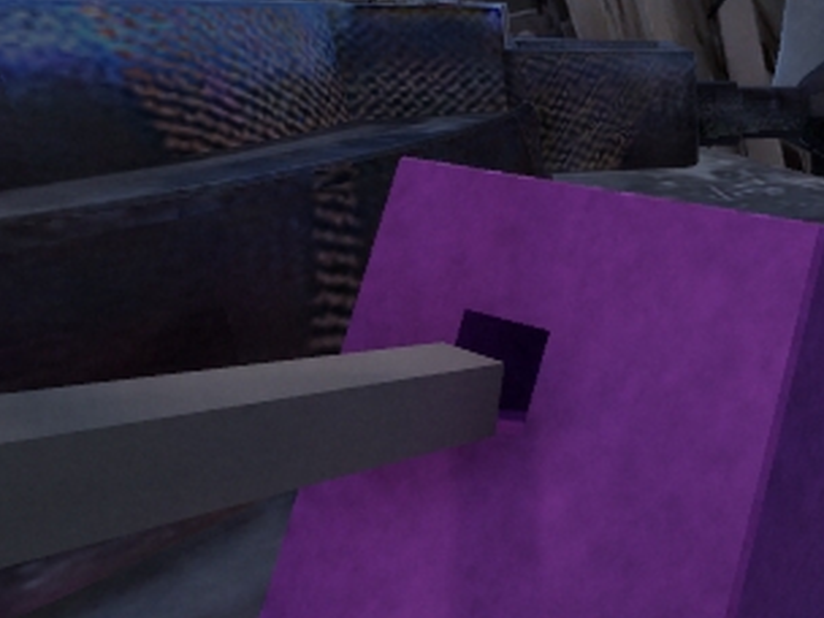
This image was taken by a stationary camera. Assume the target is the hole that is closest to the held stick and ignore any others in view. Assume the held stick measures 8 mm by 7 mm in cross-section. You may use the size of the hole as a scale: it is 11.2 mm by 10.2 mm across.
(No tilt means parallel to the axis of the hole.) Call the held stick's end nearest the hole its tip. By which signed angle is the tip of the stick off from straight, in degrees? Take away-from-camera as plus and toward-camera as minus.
-2°
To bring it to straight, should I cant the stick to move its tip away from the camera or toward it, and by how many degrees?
Tip away from the camera, 2°
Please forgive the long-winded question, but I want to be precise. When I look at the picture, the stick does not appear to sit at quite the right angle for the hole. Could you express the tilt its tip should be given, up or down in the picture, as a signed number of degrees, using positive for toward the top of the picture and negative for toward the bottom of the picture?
-12°
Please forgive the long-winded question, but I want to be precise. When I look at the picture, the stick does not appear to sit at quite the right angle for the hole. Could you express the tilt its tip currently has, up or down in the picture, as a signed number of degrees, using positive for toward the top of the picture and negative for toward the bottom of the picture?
+12°
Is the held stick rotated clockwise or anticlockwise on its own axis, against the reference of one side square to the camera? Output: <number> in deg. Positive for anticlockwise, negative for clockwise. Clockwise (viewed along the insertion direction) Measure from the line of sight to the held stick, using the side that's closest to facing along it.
-23
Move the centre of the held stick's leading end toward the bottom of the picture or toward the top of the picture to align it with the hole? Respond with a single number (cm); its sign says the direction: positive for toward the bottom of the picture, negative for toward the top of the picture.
-0.19
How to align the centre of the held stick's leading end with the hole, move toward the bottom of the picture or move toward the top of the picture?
up
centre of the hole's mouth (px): (491, 370)
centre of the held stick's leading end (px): (468, 388)
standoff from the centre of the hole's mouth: 0.24 cm
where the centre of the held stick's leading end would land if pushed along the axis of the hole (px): (488, 389)
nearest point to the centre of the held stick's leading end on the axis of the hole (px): (472, 368)
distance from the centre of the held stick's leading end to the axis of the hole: 0.19 cm
